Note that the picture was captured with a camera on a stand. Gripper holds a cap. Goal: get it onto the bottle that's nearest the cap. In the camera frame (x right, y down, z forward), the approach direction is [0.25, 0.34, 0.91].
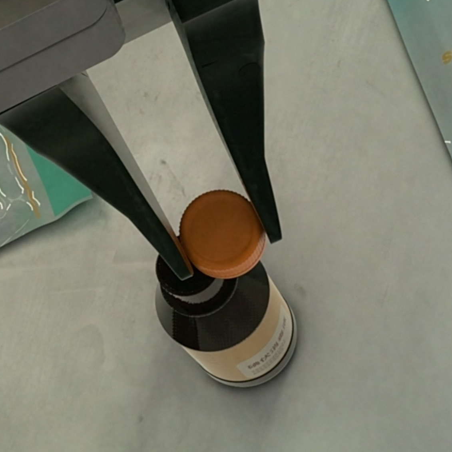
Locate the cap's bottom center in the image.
(225, 237)
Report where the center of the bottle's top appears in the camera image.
(187, 264)
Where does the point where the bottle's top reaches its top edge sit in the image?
(187, 232)
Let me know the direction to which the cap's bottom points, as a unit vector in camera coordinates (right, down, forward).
[0.13, 0.18, 0.98]
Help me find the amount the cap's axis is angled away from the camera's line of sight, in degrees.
12
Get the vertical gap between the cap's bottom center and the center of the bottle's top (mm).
3.0
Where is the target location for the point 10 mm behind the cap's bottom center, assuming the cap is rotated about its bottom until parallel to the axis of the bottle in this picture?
(218, 227)
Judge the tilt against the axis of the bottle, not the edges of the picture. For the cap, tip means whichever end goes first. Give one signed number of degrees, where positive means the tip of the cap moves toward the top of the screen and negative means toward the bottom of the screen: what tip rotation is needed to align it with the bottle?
-10
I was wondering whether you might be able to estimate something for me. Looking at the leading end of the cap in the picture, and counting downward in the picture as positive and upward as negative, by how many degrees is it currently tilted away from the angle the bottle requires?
-10°
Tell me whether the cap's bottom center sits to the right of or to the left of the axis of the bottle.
Right
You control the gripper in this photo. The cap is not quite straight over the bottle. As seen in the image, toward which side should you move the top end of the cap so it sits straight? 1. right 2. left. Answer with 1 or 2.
2
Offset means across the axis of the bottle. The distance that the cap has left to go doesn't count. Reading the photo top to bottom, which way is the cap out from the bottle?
Toward the top
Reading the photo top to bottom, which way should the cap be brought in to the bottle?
Toward the bottom
